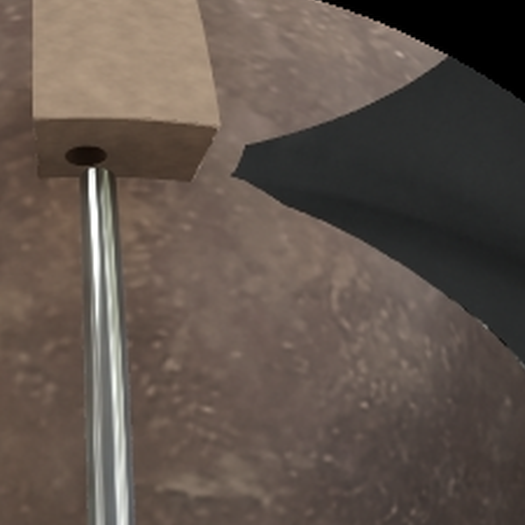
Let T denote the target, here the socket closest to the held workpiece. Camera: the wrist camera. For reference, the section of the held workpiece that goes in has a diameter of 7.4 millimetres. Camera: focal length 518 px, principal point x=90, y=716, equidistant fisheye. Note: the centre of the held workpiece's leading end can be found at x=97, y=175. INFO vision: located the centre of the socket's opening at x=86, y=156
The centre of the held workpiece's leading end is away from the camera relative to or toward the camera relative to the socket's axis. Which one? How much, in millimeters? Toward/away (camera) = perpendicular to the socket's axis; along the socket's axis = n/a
toward, 1.6 mm
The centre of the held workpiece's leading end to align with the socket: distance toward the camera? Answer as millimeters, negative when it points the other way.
-1.6
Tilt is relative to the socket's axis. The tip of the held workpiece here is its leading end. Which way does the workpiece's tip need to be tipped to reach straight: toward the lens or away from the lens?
Toward the lens, by 15°.
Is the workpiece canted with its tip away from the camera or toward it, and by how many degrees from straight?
Tip away from the camera, 15°
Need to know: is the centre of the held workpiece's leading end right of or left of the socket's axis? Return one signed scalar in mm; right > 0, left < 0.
2.1
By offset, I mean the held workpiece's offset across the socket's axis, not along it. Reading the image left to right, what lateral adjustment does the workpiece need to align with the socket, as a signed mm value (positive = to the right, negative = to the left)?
-2.1 mm
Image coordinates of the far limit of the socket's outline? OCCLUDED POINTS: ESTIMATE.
x=86, y=166
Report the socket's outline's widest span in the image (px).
43 px
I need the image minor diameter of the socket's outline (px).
20 px
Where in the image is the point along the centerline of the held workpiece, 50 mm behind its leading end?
x=106, y=361
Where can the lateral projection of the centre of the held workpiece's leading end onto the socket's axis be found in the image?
x=87, y=179
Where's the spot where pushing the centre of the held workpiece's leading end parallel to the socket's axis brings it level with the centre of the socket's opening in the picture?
x=96, y=152
